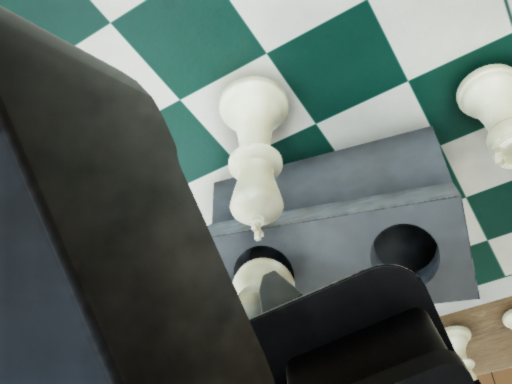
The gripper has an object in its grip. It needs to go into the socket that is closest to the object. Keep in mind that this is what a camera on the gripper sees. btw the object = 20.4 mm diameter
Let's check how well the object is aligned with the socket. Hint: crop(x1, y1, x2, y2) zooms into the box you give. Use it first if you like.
crop(190, 210, 350, 370)
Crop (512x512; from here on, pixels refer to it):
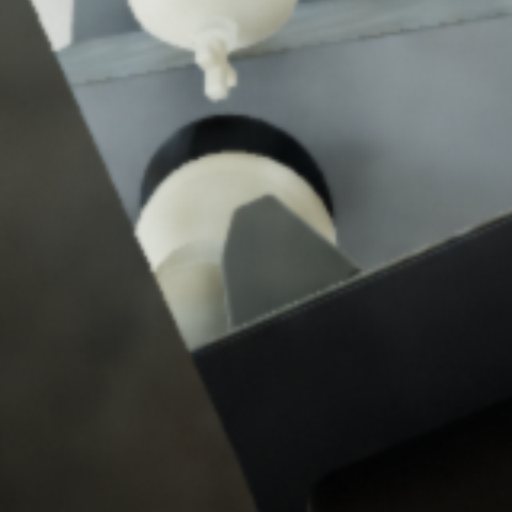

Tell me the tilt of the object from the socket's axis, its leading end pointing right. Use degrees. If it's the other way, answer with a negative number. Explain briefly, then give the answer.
Leading end at (237, 249)
30 mm back along its center line: (198, 341)
If it were straight, that would be at (149, 354)
The difference has a component of 48.1 px right
At about 11.29 px/mm, that's 48.1 / 11.29 = 4.3 mm
Its back end leans asin(4.3 / 30) = 8° that way, so its leading end points left
So: -8

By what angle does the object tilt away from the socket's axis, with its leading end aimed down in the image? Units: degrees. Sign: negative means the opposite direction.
+3

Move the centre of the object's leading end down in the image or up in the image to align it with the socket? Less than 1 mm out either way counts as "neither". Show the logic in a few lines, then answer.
Leading end at (237, 249), socket at (234, 212)
Gap along the axis ≈ 7.6 mm
Pushed straight in, it lands at (255, 227)
Its miss has a component of 13.3 px down in the image
Scale that way ≈ 9.13 px/mm
Offset = 13.3 / 9.13 = 1.5 mm
So: up

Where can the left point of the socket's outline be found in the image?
(139, 205)

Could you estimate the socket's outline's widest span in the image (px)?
202

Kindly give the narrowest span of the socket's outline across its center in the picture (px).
186

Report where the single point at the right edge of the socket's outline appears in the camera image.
(333, 220)

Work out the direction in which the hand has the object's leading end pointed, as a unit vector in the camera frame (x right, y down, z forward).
[0.12, -0.09, 0.99]
